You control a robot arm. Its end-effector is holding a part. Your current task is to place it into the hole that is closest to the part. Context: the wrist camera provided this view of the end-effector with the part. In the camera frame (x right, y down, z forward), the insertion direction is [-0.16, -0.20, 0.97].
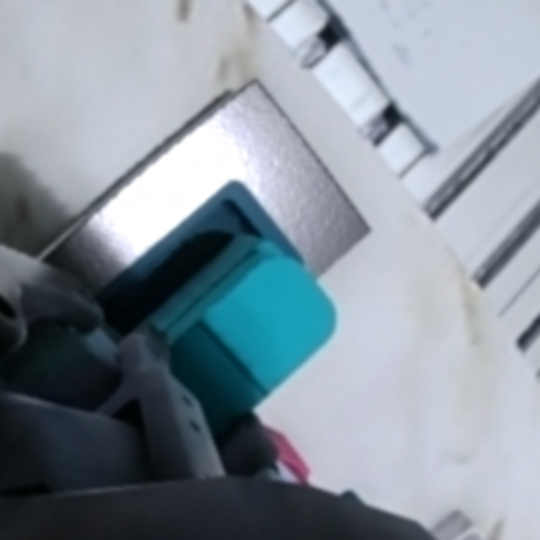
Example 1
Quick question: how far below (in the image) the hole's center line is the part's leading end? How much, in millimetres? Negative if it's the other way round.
+10.2
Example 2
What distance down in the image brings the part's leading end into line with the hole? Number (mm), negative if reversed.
-10.2
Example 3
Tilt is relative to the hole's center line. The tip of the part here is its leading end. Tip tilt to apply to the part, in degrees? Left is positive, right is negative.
+3°
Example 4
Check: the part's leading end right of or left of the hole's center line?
right
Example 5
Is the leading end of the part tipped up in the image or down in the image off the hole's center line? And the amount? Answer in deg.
3 degrees down
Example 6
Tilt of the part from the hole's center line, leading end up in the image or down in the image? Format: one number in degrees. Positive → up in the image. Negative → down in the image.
-3
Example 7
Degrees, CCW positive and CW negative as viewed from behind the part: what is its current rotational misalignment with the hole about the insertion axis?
2°
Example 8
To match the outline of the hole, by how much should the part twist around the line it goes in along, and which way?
Clockwise, 2°.
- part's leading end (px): (206, 325)
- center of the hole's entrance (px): (187, 295)
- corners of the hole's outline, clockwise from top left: (81, 320), (228, 193), (290, 271), (148, 393)
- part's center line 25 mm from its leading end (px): (217, 338)
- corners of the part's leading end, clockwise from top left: (108, 353), (244, 229), (303, 297), (170, 417)
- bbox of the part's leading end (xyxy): [108, 229, 303, 417]
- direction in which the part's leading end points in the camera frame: [-0.10, -0.16, 0.98]
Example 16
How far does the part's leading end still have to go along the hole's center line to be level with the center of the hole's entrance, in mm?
Unclear from nearly end-on: probably 0 to 10 mm. A side view would help.
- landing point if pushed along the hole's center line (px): (204, 322)
